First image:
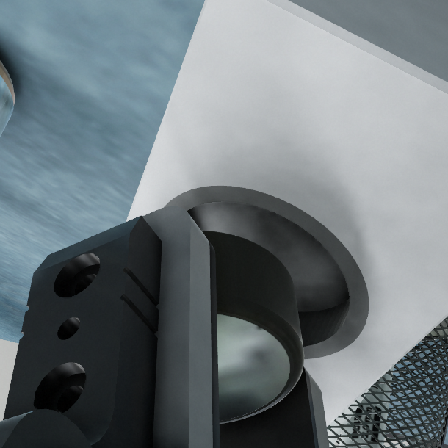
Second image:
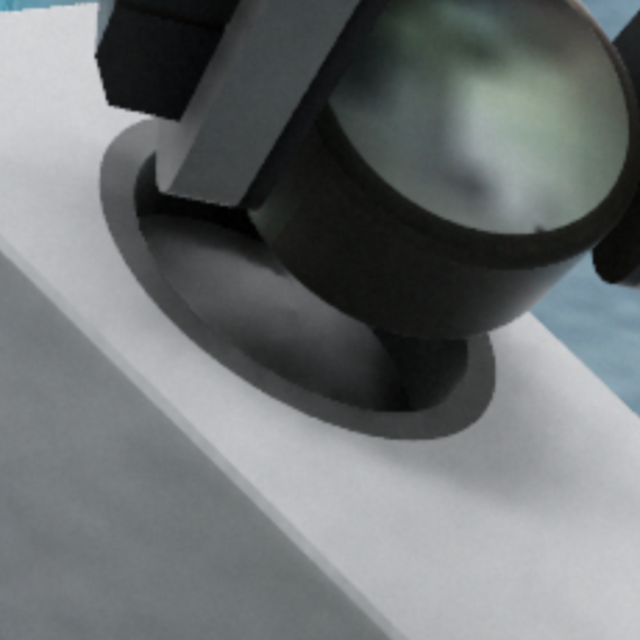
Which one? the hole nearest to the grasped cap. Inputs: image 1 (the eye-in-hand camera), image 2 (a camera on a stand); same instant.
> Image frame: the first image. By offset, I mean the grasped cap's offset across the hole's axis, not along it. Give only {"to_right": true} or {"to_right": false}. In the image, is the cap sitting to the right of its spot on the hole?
{"to_right": false}
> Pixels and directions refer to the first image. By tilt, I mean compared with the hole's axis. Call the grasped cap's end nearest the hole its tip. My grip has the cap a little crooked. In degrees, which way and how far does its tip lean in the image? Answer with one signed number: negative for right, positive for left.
24°
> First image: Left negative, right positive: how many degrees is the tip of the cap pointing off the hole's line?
-24°
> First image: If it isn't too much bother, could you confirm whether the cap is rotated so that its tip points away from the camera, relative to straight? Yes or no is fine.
Yes
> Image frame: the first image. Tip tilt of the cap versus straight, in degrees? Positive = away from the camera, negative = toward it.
+10°
